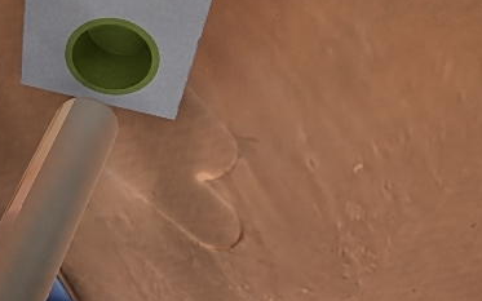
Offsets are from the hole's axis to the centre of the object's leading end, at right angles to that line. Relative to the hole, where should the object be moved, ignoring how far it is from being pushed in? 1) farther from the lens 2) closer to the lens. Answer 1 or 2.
2

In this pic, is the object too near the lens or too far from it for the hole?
Too far

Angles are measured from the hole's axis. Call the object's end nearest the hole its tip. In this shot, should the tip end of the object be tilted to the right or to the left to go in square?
It should be tilted to the left.

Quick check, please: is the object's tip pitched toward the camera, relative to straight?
No

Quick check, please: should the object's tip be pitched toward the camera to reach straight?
Yes
